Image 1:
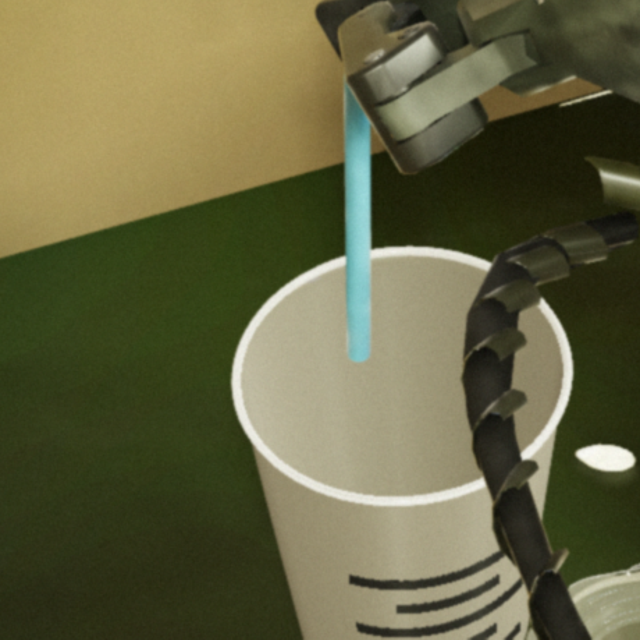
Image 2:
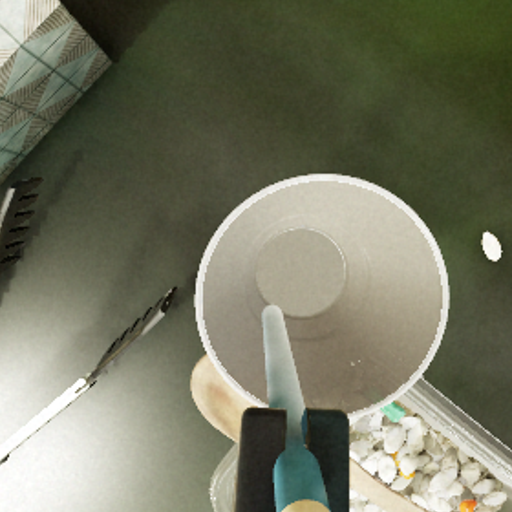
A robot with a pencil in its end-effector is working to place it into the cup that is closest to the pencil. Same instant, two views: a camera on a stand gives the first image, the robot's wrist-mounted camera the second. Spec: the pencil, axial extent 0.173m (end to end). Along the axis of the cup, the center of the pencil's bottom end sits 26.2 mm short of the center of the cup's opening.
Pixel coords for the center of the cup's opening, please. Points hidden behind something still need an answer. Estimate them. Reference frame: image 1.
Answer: x=401, y=369
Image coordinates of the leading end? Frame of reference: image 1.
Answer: x=358, y=354
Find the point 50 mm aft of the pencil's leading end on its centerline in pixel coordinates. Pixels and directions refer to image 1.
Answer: x=357, y=233
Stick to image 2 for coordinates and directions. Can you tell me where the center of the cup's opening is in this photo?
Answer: x=324, y=301
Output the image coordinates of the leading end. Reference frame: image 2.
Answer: x=272, y=314
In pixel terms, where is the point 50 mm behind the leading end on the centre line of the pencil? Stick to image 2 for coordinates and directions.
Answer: x=276, y=344
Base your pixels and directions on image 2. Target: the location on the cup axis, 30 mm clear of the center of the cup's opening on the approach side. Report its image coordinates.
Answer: x=331, y=310
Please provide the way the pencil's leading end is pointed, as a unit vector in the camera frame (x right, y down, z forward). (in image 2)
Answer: [-0.01, 0.09, 1.00]
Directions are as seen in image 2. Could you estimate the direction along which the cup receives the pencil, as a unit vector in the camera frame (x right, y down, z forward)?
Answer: [0.00, 0.13, 0.99]
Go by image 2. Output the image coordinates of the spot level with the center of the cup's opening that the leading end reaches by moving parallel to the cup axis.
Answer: x=271, y=305
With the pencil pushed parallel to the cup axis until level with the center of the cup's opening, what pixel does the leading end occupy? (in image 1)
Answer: x=363, y=415
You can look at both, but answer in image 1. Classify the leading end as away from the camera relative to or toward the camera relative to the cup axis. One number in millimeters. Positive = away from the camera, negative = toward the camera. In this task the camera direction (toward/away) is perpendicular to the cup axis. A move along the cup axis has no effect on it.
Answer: -16.3
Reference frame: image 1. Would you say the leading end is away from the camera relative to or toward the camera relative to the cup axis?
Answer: toward
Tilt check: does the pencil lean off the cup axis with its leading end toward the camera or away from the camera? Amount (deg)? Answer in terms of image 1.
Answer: away, 1 degree
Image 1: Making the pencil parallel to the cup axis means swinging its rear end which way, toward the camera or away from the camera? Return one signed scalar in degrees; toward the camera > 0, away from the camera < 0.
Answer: -1
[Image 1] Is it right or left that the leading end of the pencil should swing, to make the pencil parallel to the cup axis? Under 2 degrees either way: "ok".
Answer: right
